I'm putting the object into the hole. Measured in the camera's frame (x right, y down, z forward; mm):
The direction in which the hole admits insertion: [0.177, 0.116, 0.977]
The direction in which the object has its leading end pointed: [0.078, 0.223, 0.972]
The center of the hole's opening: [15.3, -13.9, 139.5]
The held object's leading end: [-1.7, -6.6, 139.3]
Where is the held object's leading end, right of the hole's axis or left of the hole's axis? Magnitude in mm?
Left, 16.8 mm
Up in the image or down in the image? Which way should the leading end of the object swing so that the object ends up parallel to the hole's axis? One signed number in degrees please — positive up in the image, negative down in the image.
6
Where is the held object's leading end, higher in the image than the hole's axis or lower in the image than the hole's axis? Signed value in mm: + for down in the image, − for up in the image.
7.3
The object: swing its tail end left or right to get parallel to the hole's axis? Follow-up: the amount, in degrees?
Left, 6 degrees
